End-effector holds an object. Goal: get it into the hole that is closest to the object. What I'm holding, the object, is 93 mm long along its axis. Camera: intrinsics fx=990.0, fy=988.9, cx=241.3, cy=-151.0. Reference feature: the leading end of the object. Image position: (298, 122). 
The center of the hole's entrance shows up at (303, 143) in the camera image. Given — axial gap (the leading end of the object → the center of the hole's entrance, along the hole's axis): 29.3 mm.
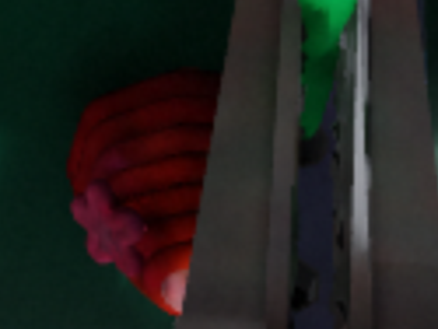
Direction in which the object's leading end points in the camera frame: [0.00, 0.51, 0.86]
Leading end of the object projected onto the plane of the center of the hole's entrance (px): (287, 173)
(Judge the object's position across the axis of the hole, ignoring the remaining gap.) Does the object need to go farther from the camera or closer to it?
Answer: Farther from the camera, by 5.8 mm.
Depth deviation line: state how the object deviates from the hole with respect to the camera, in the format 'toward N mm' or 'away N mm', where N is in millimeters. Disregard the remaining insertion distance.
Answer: toward 5.8 mm
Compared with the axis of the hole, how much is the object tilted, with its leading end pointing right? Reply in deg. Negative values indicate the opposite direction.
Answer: 0
